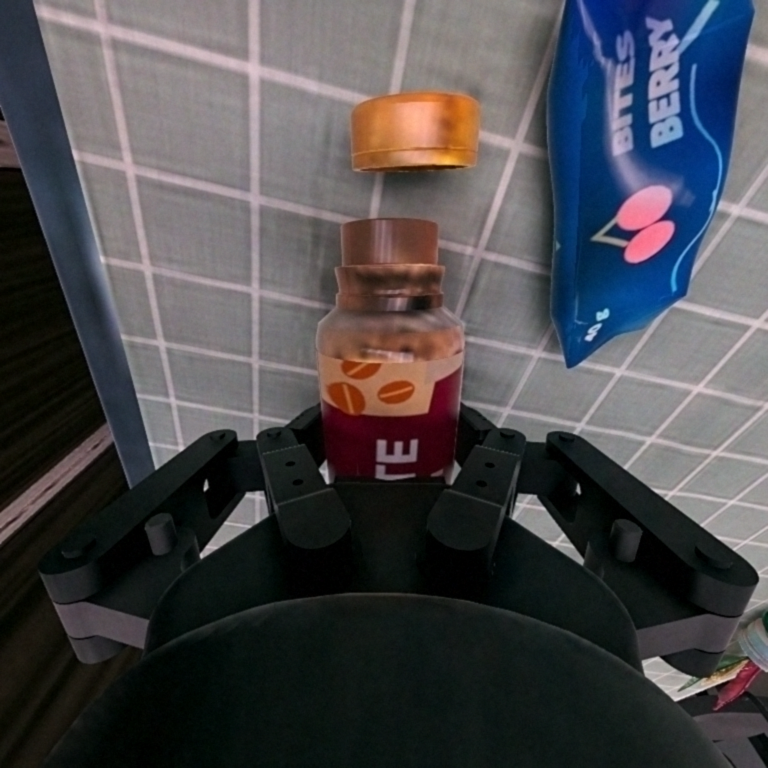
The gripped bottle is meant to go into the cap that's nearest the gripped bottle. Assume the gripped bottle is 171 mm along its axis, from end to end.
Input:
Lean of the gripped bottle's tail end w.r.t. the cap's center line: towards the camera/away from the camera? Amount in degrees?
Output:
towards, 13°
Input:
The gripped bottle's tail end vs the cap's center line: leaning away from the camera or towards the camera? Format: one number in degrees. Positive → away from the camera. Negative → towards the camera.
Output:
-13
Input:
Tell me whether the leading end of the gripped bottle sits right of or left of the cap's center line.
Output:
left
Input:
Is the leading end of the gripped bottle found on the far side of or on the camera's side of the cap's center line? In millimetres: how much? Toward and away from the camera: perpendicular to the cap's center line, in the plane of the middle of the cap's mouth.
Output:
Hard to tell from this view: probably between 15.0 mm to the camera's side and 7.0 mm to the far side. A closer look or another angle would help.
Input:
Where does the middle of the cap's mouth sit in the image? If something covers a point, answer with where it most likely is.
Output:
[413, 168]
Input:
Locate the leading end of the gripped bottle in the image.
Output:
[389, 226]
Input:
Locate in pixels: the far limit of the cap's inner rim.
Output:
[411, 171]
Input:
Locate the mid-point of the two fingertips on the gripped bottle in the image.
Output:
[390, 415]
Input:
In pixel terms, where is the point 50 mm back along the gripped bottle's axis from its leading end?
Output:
[390, 369]
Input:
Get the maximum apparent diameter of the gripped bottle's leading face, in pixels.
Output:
98 px
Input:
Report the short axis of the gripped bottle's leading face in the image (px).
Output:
15 px
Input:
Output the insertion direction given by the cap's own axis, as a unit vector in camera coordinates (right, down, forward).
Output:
[-0.03, -0.85, -0.53]
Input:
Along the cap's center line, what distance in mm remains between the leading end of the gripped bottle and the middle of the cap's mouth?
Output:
15.8 mm
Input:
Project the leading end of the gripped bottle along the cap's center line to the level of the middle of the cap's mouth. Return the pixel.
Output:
[388, 169]
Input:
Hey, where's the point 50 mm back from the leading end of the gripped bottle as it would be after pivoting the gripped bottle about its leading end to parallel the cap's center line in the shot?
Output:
[391, 358]
